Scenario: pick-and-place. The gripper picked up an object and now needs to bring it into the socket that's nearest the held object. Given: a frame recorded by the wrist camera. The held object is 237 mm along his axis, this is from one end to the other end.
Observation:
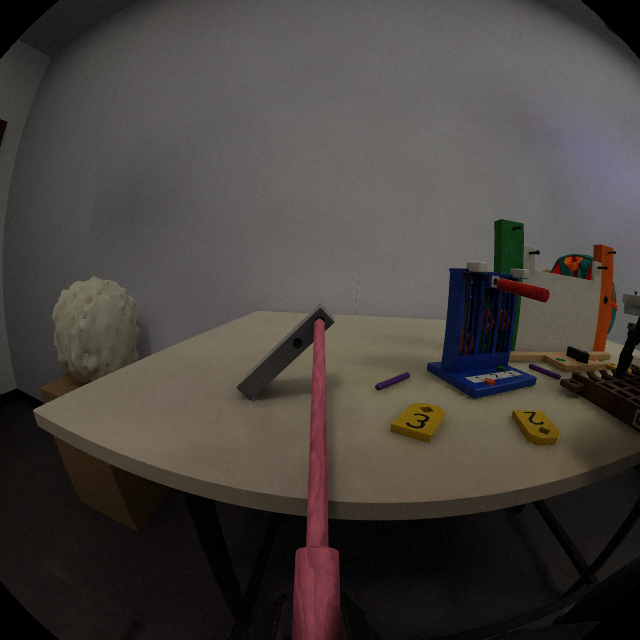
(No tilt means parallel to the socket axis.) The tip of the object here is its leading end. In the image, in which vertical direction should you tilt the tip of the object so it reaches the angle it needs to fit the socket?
Down
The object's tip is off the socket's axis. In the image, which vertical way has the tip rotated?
Up
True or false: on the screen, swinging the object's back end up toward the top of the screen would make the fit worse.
False
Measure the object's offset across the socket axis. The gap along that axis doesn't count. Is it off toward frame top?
Yes
